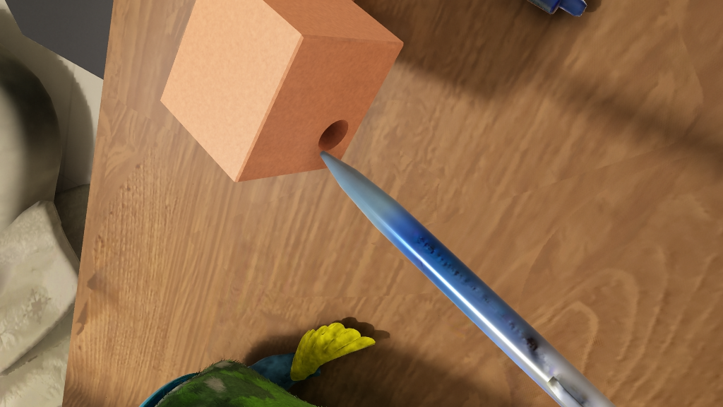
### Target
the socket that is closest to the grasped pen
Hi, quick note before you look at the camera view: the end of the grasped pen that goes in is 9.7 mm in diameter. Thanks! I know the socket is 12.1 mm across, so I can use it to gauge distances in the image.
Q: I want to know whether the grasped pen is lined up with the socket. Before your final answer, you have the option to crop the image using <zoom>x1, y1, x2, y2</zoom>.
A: <zoom>270, 110, 400, 240</zoom>
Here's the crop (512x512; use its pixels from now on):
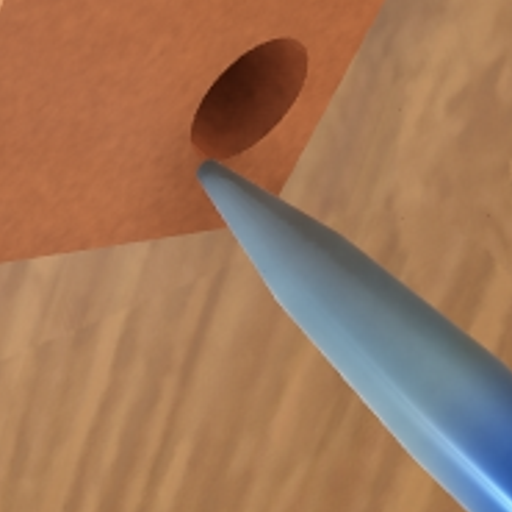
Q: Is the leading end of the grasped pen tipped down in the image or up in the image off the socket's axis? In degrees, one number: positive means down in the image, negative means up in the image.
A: +1
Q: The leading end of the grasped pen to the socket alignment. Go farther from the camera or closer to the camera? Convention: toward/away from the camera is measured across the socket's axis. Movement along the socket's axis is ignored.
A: farther
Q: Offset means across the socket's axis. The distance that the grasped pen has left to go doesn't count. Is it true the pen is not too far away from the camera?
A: Yes
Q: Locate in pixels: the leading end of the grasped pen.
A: (206, 168)
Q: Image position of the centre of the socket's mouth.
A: (250, 99)
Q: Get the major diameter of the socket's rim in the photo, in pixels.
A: 153
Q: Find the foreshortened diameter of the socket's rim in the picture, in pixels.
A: 75
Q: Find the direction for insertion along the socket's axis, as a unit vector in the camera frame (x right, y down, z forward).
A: [-0.65, -0.64, 0.40]
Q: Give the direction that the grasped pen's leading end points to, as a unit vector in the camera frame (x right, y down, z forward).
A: [-0.65, -0.63, 0.42]
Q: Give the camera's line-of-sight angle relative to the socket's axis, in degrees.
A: 61
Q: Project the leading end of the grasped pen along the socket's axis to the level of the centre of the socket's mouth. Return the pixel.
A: (186, 149)
